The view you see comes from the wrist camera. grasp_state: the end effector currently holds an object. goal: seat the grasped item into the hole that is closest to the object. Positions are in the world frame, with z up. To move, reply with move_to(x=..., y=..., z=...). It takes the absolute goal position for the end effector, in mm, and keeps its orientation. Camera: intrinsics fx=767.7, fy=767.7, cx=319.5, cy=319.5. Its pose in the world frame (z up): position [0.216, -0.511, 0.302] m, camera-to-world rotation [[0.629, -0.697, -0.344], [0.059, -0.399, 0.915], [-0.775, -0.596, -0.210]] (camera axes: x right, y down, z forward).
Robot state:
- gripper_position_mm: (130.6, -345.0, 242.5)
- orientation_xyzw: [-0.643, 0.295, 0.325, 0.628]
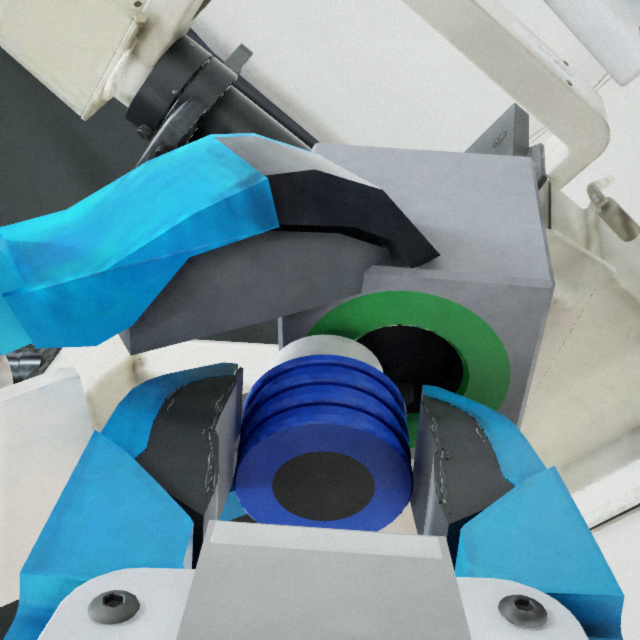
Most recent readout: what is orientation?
[-0.643, 0.295, 0.325, 0.628]
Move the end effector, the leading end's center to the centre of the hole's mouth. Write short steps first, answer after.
Now at (130.6, -345.0, 242.5)
Move by (13.3, 3.3, -16.3)
x: 130.6 + 13.3 = 143.9
y: -345.0 + 3.3 = -341.7
z: 242.5 - 16.3 = 226.2
=> move_to(x=143.9, y=-341.7, z=226.2)
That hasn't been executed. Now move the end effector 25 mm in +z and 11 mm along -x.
move_to(x=119.6, y=-345.0, z=267.5)
